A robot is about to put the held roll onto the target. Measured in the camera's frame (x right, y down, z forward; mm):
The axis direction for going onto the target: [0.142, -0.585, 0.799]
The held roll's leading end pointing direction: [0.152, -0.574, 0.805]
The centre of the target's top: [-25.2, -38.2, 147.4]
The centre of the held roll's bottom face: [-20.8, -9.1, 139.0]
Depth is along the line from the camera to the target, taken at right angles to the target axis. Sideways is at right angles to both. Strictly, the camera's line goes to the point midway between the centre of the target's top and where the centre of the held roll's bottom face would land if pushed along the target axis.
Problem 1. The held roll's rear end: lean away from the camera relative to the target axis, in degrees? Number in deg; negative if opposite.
0
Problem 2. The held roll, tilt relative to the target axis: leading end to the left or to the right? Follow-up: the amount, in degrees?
1° right
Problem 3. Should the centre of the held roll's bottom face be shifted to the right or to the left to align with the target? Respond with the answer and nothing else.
left
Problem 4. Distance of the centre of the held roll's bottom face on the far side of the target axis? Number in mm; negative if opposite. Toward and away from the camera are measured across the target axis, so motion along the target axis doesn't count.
11
